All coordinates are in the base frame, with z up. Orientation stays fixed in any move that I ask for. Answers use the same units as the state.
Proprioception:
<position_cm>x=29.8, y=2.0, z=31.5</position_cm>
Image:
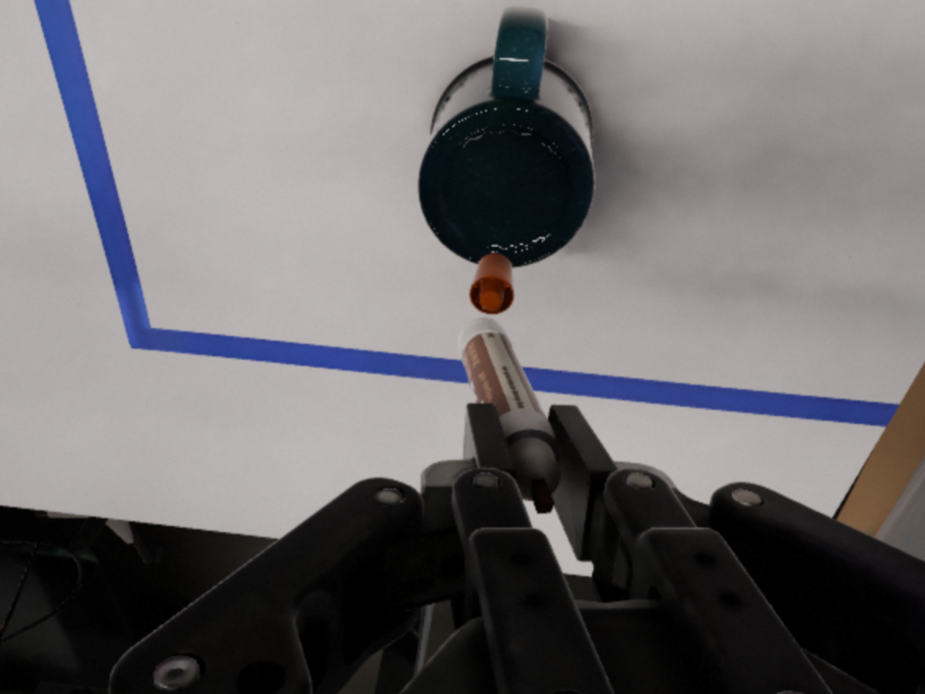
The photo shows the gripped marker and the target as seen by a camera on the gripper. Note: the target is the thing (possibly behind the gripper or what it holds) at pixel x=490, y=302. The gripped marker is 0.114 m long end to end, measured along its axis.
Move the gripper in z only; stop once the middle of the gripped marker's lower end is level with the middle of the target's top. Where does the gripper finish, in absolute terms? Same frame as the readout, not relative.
x=29.8, y=2.0, z=28.8
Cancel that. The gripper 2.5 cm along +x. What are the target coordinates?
x=32.3, y=2.0, z=31.5
